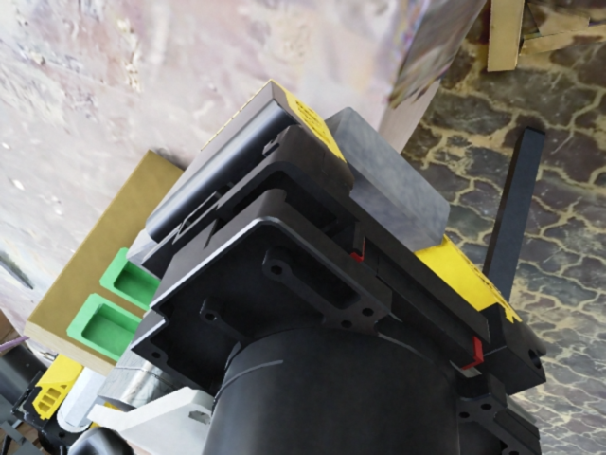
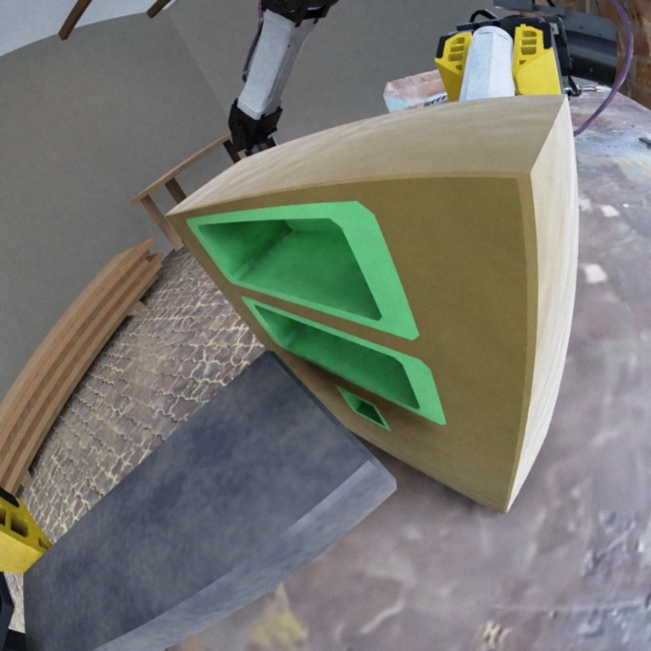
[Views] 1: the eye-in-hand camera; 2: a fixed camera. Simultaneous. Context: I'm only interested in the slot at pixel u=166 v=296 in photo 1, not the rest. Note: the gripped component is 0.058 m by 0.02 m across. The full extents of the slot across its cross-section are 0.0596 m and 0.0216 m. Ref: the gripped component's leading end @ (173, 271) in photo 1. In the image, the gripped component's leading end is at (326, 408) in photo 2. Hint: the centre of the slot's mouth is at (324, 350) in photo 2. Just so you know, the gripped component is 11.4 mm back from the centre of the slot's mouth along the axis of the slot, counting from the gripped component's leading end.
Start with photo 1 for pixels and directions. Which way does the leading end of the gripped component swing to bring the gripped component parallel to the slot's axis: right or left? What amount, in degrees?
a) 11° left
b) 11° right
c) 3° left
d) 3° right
b
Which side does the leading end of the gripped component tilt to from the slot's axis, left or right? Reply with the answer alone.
left
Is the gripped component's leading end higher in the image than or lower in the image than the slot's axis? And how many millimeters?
higher, 12 mm
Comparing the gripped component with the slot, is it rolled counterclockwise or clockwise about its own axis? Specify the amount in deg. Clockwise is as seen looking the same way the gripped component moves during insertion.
counterclockwise, 1°
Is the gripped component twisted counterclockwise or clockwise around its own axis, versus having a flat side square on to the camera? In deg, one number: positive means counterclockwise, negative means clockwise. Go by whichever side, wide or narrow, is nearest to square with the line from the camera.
+35
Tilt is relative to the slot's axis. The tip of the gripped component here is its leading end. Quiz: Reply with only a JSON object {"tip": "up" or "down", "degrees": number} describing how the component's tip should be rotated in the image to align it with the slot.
{"tip": "down", "degrees": 3}
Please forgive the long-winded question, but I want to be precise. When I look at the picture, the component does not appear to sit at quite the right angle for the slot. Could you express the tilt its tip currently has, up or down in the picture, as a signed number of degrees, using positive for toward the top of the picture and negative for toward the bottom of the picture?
+3°
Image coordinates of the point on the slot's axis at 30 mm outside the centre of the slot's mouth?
(180, 283)
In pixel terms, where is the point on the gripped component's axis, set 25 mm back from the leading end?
(193, 263)
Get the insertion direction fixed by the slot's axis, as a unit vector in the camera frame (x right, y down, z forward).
[-0.46, 0.34, 0.82]
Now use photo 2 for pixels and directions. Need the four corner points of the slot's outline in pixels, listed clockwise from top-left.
(252, 303), (400, 359), (422, 412), (283, 345)
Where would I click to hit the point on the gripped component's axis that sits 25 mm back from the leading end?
(261, 465)
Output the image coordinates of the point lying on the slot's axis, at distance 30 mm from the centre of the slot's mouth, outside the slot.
(252, 432)
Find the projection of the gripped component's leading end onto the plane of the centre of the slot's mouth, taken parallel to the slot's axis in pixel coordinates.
(350, 378)
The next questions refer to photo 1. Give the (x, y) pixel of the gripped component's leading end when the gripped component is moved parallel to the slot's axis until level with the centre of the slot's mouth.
(168, 277)
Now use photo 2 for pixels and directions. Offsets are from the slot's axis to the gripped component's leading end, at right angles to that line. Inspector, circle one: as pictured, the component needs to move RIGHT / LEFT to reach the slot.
Left
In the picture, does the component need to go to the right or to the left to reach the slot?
It needs to go to the left.
